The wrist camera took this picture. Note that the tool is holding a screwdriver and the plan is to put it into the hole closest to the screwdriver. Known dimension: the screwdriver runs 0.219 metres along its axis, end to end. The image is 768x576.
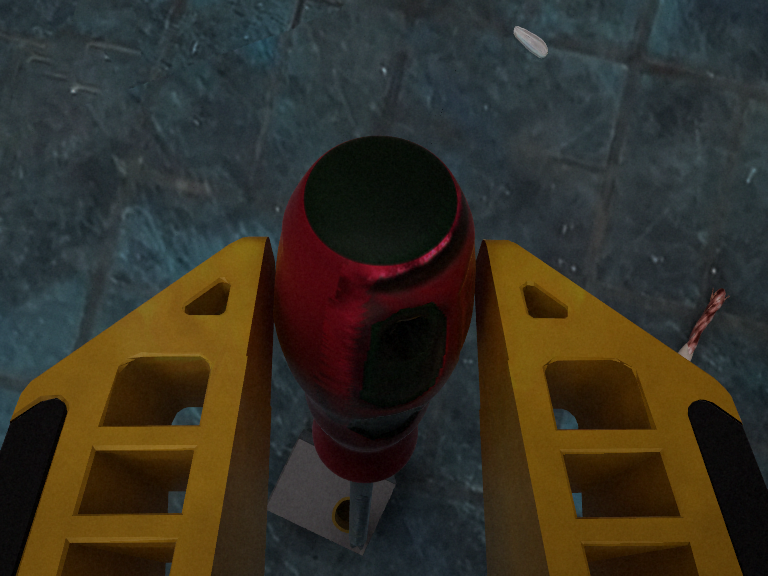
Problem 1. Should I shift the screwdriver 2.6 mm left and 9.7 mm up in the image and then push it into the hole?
Not yet. Swing the screwdriver's back end 22.9 degrees down in the image, pivoting on its leading end. Then make that move, and slide it straight in.
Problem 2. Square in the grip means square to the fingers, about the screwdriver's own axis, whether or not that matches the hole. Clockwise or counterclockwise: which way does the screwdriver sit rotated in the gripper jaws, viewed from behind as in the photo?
Clockwise
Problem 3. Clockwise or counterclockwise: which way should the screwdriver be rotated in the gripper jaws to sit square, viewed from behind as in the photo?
Counterclockwise
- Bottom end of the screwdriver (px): x=357, y=544
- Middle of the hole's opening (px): x=350, y=515
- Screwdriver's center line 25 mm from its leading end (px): x=358, y=530
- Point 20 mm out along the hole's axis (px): x=349, y=527
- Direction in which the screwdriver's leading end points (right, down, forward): [-0.04, 0.45, 0.89]
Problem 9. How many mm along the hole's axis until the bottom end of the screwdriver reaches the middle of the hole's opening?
Unclear when looking along the axis: roughly 0 to 26 mm. A side view would help.
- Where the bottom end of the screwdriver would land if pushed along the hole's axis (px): x=357, y=543
